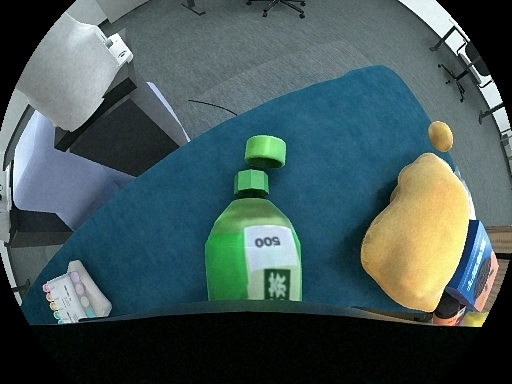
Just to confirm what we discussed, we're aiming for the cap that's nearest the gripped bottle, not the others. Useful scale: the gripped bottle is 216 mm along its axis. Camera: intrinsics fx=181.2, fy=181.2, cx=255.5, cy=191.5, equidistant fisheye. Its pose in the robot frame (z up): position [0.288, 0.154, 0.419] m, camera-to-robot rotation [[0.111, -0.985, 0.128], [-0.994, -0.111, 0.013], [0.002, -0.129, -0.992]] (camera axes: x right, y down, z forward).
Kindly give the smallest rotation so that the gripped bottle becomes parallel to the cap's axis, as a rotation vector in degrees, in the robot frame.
[0, -10, -8]
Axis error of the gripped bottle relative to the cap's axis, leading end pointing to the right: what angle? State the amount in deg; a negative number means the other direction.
-7
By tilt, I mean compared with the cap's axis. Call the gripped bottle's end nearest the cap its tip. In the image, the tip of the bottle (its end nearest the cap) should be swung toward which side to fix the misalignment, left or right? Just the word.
right
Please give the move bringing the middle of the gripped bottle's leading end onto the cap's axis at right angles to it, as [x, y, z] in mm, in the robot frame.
[0.0, -9.2, 5.6]
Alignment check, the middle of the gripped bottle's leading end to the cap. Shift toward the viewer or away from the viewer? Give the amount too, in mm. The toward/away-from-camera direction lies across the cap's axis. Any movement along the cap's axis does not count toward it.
Can't tell exactly from this view: probably between 11.0 mm toward and 1.0 mm away. I'd look again from closer, or from another side.
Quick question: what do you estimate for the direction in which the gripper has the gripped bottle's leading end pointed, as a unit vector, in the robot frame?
[0.98, 0.13, -0.18]
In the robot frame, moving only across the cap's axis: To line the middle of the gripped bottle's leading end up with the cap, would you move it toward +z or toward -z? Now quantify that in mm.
Can't tell exactly from this view: somewhere between 3.0 mm -z and 8.0 mm +z. A closer look or another angle would help.
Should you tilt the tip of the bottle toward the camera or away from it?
toward
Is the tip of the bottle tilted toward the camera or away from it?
away
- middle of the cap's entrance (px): (264, 163)
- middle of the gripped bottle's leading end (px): (251, 176)
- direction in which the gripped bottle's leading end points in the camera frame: [-0.02, -0.95, 0.30]
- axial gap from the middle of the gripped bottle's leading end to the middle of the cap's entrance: 10.1 mm
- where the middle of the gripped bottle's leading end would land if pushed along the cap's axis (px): (252, 163)
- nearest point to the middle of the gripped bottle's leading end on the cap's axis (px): (263, 175)
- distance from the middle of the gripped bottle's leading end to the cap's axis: 10.8 mm
